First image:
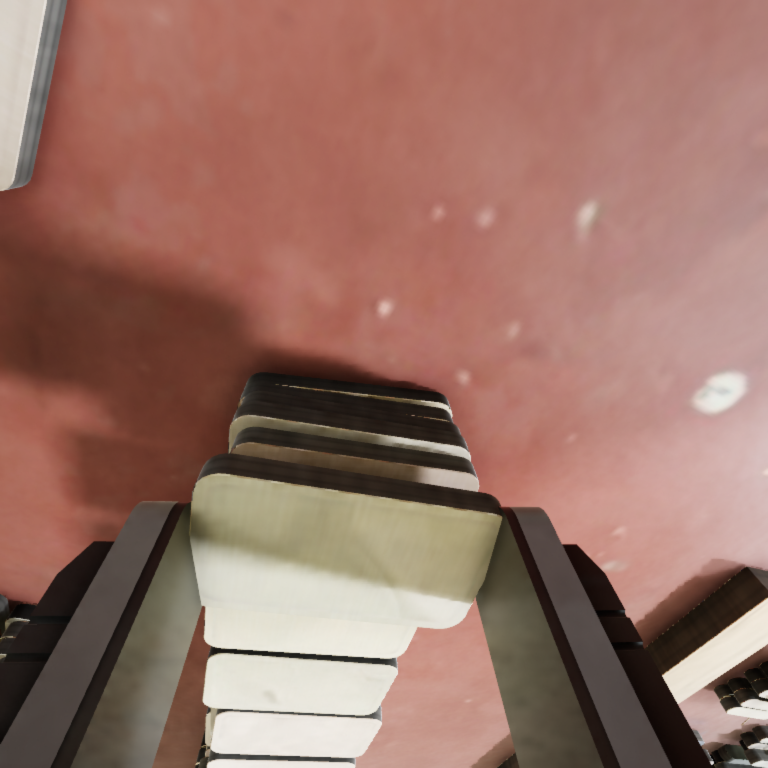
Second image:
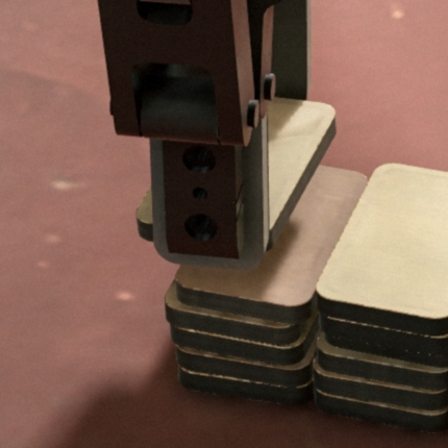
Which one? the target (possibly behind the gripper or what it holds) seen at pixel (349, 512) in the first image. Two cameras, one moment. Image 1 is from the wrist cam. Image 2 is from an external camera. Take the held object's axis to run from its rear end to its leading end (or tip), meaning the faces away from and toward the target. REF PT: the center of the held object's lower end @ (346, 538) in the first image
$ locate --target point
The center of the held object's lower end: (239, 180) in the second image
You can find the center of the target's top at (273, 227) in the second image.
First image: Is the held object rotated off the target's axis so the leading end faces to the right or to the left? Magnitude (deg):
0°

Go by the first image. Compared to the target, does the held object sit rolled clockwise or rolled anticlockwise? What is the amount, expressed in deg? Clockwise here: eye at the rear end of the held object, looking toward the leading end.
Clockwise, 1°

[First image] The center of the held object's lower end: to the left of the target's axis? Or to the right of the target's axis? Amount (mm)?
Left, 0.5 mm

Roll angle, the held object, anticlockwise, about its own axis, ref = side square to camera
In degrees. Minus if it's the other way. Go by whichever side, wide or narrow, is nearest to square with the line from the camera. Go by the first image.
-12

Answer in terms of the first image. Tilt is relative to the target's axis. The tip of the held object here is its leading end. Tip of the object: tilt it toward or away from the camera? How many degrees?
Toward, 4°

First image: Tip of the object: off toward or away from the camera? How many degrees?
Away, 4°

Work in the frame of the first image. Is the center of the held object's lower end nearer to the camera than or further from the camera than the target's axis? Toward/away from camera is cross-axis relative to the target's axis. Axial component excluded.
Nearer
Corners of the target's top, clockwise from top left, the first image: (228, 438), (487, 475), (441, 568), (221, 546)
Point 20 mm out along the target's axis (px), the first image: (348, 610)
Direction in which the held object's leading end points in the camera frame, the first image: [-0.07, -0.47, 0.88]
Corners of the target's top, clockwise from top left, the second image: (242, 150), (374, 173), (306, 309), (167, 284)
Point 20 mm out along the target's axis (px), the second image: (271, 148)
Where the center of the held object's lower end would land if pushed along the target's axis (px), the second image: (240, 227)
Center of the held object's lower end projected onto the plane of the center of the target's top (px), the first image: (347, 487)

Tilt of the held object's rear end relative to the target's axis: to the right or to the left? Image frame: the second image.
Left

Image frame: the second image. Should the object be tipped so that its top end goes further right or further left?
right

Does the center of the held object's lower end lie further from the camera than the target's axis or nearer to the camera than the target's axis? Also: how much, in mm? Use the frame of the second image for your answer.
Further, 0.5 mm
